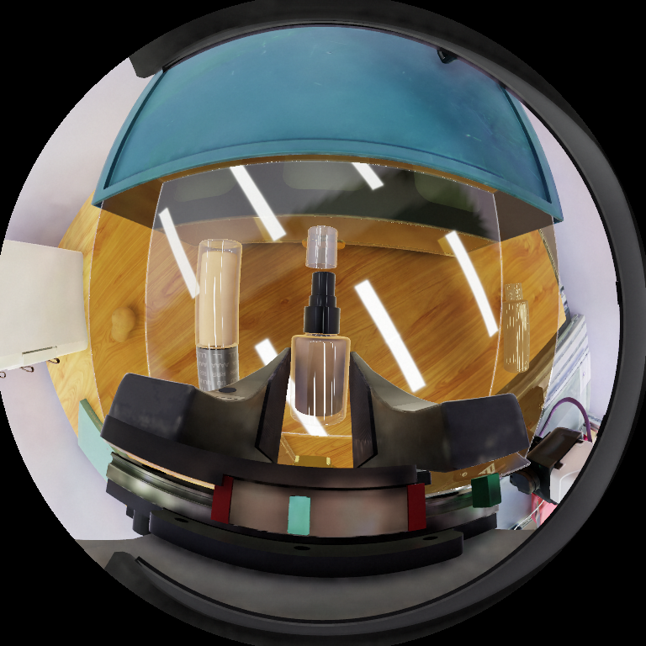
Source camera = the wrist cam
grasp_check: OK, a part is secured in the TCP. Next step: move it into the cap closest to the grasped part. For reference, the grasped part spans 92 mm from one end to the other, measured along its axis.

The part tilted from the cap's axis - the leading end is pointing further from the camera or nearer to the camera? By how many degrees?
4.3° further

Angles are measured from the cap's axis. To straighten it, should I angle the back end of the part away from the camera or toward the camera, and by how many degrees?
Away from the camera, 4.3 degrees

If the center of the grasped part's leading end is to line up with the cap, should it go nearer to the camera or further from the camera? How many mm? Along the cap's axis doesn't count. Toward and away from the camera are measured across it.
Unclear from this view: somewhere between 13 mm nearer and 3 mm further. I'd look again from closer, or from another side.

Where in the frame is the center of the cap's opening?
[321, 266]

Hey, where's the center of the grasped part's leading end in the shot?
[323, 273]

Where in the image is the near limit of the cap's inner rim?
[321, 263]

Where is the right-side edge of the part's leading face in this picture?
[335, 274]

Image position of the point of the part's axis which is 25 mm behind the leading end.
[322, 312]

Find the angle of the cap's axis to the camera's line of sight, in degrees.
80.1

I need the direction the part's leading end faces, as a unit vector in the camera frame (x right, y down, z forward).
[0.04, -1.00, 0.00]

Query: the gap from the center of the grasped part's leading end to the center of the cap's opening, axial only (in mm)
4

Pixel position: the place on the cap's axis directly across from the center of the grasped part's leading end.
[320, 273]

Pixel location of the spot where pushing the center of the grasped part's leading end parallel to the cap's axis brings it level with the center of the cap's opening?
[324, 266]

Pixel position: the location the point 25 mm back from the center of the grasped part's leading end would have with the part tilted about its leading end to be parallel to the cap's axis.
[322, 312]

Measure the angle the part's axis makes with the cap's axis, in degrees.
4.3
